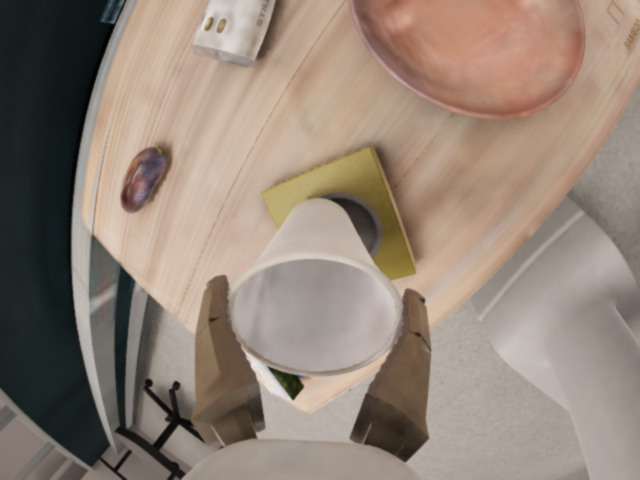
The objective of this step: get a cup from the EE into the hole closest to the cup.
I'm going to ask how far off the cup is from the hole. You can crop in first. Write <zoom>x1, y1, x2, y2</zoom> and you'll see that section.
<zoom>170, 140, 420, 390</zoom>
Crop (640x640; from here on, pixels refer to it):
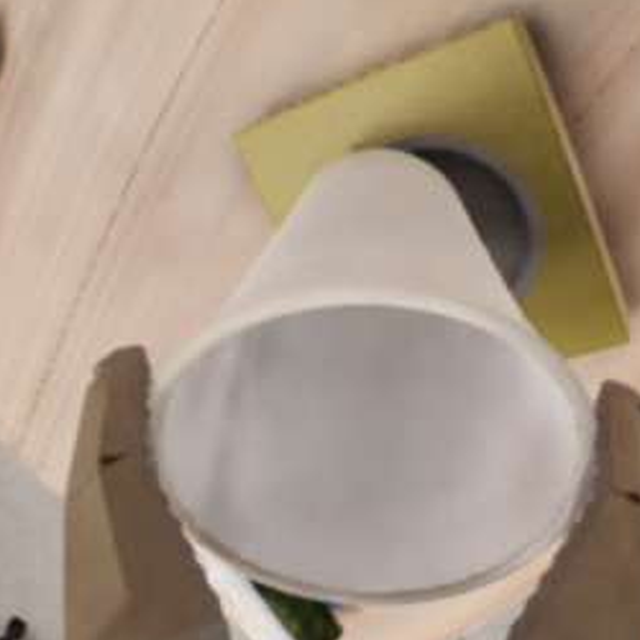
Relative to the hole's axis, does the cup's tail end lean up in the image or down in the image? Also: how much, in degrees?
down, 7°
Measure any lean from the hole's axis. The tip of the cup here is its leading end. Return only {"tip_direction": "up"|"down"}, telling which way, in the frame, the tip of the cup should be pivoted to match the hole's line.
{"tip_direction": "down"}
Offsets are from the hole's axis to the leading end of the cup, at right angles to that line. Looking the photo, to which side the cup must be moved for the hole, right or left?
Right
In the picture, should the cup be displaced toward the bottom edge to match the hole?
Yes
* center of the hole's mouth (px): x=438, y=237
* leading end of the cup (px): x=380, y=224
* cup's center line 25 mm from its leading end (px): x=379, y=257
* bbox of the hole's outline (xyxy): [351, 148, 529, 320]
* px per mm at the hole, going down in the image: 2.4
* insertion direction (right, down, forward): [0.28, -0.37, 0.89]
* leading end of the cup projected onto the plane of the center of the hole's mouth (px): x=388, y=215
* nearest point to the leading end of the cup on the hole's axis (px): x=432, y=247
